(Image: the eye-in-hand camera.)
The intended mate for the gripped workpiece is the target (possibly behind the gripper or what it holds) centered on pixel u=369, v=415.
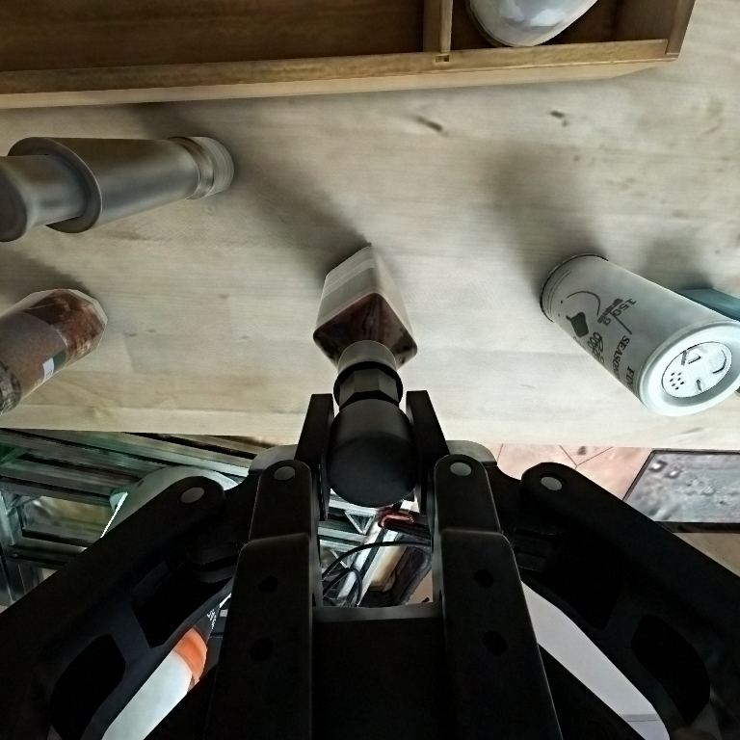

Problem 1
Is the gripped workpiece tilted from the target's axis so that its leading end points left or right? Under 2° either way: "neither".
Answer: neither

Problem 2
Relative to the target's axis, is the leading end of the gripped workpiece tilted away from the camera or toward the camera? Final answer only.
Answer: Away

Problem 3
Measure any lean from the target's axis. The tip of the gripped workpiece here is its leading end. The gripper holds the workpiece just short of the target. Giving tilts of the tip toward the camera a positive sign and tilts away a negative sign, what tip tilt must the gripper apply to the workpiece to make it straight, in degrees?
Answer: +5°

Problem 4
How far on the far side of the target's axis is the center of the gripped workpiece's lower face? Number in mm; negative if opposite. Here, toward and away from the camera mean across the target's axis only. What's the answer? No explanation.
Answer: -0.2
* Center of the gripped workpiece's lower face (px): (371, 434)
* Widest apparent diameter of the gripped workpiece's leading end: 82 px
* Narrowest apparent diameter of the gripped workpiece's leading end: 68 px
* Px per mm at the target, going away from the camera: 2.3
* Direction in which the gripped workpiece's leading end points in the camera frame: [-0.02, -0.44, 0.90]
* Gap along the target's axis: 10.1 mm
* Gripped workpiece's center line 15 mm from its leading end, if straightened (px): (373, 469)
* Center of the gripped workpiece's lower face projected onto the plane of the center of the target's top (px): (370, 415)
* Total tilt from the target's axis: 5°
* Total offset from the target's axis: 0.2 mm
